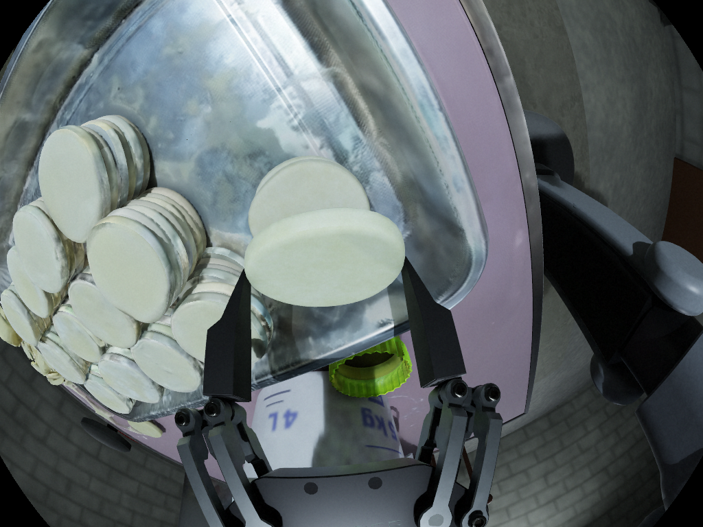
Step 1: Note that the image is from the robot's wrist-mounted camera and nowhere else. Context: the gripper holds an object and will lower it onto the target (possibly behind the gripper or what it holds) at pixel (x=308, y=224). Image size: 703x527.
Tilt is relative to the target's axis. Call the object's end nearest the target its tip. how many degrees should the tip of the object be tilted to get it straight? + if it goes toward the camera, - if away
-28°
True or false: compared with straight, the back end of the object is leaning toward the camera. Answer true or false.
false
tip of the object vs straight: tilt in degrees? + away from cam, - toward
-28°
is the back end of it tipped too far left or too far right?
right
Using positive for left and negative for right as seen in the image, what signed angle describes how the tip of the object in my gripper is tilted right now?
4°
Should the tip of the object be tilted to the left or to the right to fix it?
The tip should be tilted to the right.
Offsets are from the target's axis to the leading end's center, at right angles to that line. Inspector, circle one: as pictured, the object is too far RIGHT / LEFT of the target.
Right
